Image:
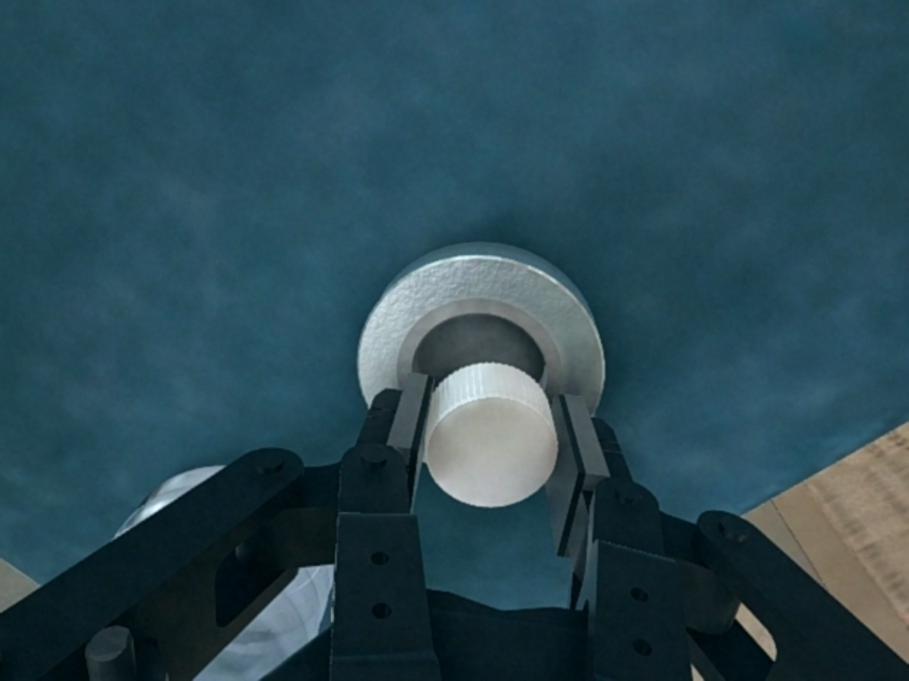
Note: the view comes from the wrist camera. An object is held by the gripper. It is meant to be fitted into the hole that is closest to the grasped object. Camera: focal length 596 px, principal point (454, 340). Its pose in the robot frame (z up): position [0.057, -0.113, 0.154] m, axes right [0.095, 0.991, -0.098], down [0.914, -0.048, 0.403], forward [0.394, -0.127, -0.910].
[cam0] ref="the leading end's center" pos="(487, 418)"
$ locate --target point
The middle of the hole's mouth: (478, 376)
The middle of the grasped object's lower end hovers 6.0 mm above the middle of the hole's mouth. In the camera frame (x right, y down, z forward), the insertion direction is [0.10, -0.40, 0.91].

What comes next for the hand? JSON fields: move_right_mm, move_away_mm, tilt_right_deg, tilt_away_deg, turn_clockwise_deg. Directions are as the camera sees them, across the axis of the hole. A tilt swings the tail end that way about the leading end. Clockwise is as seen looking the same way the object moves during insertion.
{"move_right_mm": -3.7, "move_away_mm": -8.9, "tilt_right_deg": -6, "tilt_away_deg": 2, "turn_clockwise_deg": 0}
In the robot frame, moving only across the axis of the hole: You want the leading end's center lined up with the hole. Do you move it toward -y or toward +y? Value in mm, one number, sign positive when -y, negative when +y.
2
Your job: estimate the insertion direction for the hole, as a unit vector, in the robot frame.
[0.00, 0.00, -1.00]
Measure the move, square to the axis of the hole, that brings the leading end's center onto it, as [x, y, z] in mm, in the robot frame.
[-9.4, -2.1, 0.0]
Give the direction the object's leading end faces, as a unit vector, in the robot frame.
[0.02, -0.10, -0.99]
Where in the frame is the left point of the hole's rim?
(411, 368)
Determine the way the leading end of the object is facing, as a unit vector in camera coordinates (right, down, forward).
[0.00, -0.38, 0.93]
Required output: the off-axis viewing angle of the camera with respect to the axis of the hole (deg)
27.4°
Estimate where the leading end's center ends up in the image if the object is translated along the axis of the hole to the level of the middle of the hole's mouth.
(488, 406)
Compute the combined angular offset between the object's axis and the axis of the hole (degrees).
5.9°
